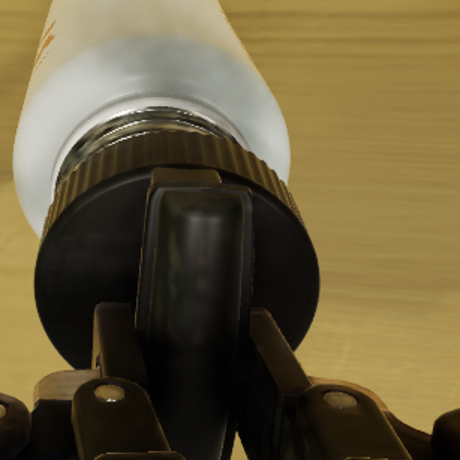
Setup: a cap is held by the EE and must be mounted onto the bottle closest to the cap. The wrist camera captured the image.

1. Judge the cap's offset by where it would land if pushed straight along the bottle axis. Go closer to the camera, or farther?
Farther.

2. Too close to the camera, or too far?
Too close.

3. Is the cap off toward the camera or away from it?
toward

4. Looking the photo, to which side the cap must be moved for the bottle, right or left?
Left
